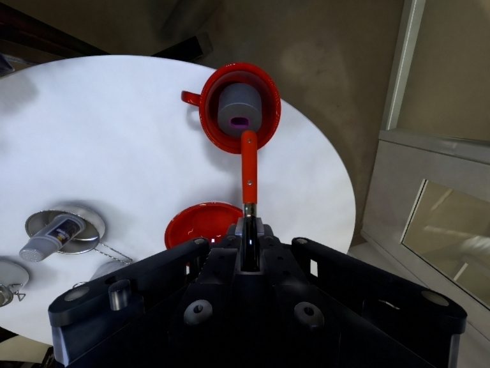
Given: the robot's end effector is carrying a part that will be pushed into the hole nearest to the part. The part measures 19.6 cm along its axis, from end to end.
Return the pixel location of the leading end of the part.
(248, 131)
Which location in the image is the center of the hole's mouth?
(239, 122)
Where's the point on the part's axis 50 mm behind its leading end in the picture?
(249, 169)
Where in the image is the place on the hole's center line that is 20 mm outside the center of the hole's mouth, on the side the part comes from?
(239, 136)
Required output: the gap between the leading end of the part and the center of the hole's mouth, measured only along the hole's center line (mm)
11.9 mm
